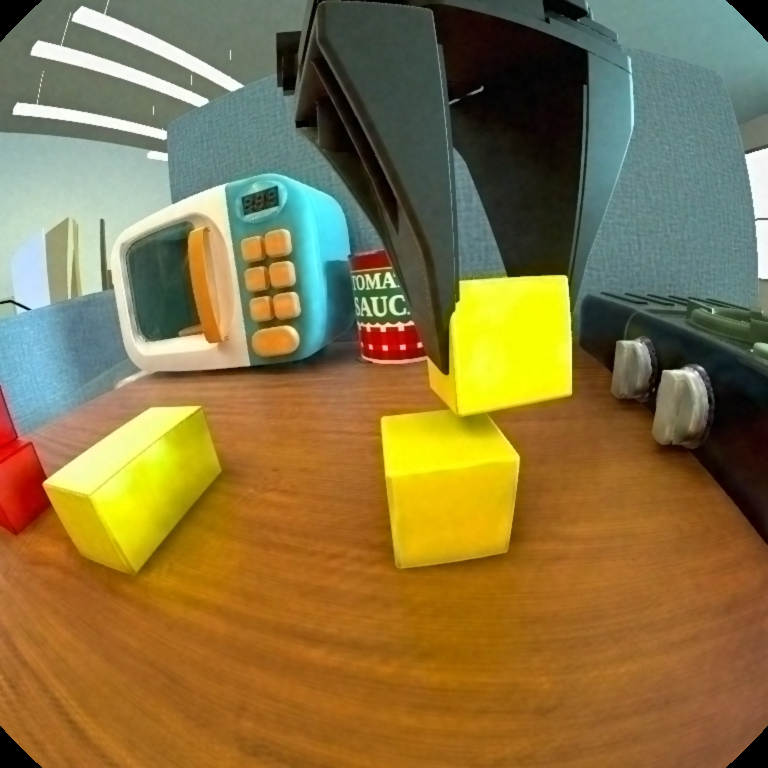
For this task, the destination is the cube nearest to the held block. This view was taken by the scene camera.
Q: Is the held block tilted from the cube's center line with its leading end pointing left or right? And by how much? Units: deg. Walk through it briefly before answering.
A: Leading end at [496, 392]
20 mm back along its center line: [490, 316]
If it were straight, that would be at [495, 317]
The difference has a component of 4.3 px left
At about 3.9 px/mm, that's 4.3 / 3.9 = 1.1 mm
Its upper end leans asin(1.1 / 20) = 3° that way, so its leading end points right
Final answer: 3° right
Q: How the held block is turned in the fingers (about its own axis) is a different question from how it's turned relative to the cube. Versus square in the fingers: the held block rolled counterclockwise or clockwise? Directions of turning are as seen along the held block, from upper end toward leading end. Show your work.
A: Across its leading end, its midline runs from [441, 401] to [544, 383]
Square in the fingers, that would run from [443, 403] to [540, 382]
So it's rolled about 8° clockwise
Final answer: Clockwise
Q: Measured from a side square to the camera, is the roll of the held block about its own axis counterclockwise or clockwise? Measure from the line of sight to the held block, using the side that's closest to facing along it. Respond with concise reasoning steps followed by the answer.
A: Across its leading end, its midline runs from [441, 401] to [544, 383]
Square to the camera, that would run from [439, 395] to [552, 389]
So it's rolled about 23° counterclockwise
Final answer: Counterclockwise
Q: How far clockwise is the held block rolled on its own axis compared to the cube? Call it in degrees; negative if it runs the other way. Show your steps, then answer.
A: Across its leading end, its midline runs from [441, 401] to [544, 383]
Matched to the cube, that would run from [440, 400] to [546, 384]
So it's rolled about 4° counterclockwise
Final answer: -4
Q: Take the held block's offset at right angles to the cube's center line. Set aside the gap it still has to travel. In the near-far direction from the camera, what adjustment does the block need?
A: Move it nearer the camera.
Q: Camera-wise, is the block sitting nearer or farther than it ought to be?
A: farther
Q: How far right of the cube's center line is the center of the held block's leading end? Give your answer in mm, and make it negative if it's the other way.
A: 13.6
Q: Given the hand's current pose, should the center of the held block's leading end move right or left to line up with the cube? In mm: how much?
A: 13.6 mm left
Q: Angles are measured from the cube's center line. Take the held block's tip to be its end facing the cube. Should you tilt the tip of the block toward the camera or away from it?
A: away
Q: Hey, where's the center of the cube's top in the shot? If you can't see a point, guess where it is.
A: [442, 433]
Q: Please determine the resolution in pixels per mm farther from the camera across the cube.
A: 1.9
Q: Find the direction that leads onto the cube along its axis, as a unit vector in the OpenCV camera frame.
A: [0.09, 0.94, 0.32]
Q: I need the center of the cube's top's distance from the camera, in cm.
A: 8.5 cm
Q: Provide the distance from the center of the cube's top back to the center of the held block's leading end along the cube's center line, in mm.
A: 5.3
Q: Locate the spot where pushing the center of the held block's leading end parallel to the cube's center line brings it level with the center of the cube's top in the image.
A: [495, 410]
